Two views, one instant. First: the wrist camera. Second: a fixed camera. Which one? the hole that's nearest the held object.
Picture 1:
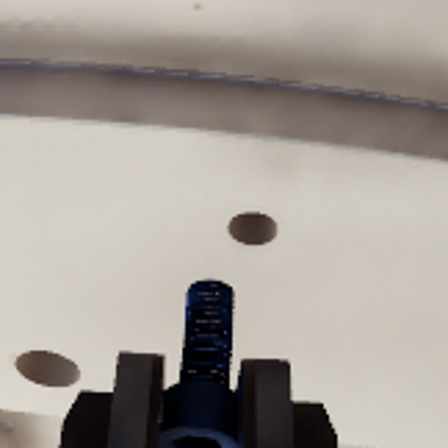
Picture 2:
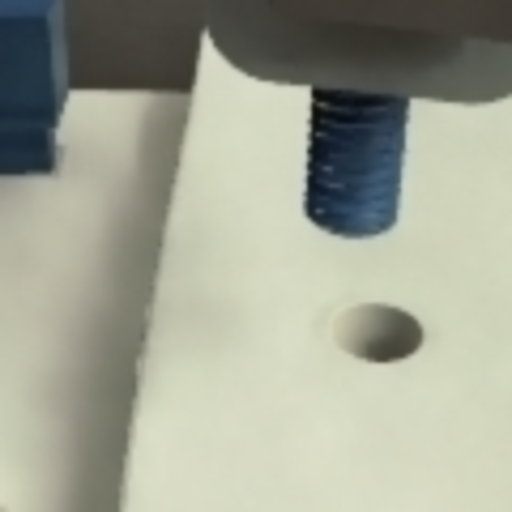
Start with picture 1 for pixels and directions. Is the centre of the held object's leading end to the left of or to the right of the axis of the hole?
left
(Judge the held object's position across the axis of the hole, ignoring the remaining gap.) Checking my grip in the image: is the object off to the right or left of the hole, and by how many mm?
Left, 6 mm
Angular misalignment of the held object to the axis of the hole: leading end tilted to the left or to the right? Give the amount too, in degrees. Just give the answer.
left, 1 degree
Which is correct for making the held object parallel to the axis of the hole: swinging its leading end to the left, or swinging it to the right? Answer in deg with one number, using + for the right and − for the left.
+1
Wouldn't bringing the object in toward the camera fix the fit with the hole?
No
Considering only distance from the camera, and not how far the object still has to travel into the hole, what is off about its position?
It is too close to the camera
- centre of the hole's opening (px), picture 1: (253, 229)
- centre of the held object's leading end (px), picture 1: (210, 291)
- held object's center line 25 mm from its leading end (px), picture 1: (199, 428)
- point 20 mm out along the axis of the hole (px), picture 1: (247, 321)
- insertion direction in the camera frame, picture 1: [0.08, -0.85, 0.53]
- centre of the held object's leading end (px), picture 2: (350, 215)
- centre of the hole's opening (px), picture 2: (376, 330)
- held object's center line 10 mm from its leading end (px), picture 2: (360, 108)
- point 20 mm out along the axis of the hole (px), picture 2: (398, 155)
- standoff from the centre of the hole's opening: 18 mm
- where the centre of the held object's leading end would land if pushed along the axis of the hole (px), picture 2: (335, 373)
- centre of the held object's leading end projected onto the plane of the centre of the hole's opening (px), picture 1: (218, 210)
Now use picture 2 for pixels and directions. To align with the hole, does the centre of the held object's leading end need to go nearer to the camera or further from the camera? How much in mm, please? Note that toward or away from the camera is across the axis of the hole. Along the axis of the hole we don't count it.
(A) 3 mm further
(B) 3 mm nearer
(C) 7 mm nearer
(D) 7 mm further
D
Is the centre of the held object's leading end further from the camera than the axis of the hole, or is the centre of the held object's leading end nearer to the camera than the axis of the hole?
nearer
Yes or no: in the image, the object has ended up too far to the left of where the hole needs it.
Yes
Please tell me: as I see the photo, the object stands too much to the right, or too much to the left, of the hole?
Too much to the left
